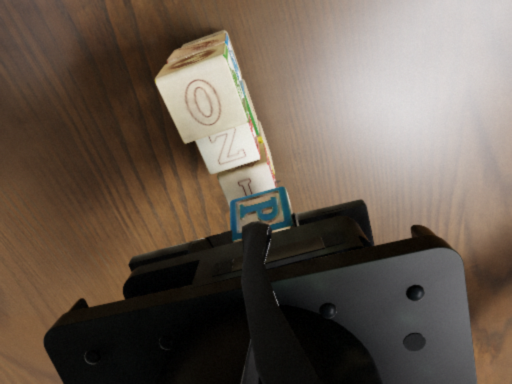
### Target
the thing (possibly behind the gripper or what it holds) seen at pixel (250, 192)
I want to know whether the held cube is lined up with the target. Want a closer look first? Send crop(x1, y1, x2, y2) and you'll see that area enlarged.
crop(220, 130, 370, 280)
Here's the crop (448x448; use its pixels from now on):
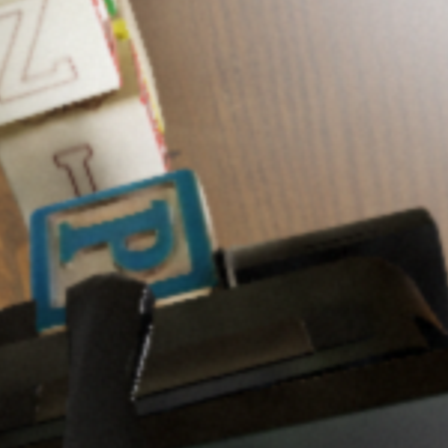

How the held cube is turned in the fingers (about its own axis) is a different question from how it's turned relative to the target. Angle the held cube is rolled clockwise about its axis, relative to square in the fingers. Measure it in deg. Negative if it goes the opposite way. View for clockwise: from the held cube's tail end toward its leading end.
-2
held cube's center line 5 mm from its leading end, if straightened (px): [135, 263]

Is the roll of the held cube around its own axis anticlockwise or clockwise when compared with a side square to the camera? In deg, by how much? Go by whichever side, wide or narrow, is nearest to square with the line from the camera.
anticlockwise, 10 degrees
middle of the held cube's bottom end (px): [133, 247]
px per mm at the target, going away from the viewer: 4.4
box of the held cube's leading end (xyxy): [28, 164, 229, 322]
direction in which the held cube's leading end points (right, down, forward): [-0.07, -0.63, 0.77]

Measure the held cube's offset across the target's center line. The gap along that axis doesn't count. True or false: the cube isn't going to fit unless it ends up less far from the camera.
True

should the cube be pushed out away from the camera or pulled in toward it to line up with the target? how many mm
pulled in toward the camera, 2.0 mm

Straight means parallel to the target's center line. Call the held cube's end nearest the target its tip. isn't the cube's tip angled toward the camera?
yes

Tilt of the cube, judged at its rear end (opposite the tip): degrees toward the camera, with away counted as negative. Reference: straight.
-8°
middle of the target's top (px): [89, 185]
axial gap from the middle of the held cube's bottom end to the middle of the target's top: 19.7 mm
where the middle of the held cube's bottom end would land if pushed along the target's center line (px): [125, 190]
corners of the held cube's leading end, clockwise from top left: [28, 209], [192, 164], [229, 283], [79, 322]
